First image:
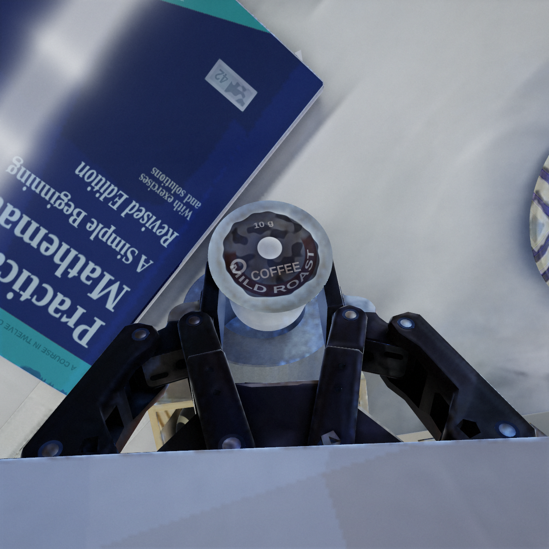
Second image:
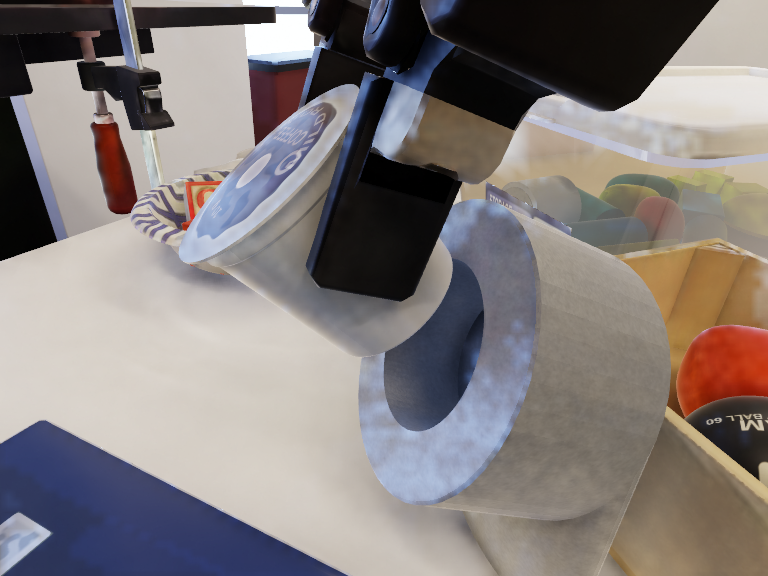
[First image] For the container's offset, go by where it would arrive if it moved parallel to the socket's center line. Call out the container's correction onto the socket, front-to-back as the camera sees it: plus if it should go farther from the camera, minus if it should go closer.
+7.8 mm
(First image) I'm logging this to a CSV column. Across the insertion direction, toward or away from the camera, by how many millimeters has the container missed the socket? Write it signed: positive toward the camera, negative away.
7.8
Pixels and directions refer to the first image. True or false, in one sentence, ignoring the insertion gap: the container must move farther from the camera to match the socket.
True, it must move farther from the camera.
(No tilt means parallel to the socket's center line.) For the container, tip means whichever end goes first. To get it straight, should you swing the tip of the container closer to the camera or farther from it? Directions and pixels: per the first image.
closer
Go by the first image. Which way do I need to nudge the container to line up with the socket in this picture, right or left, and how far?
Left, 3.5 mm
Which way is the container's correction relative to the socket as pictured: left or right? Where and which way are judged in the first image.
Left
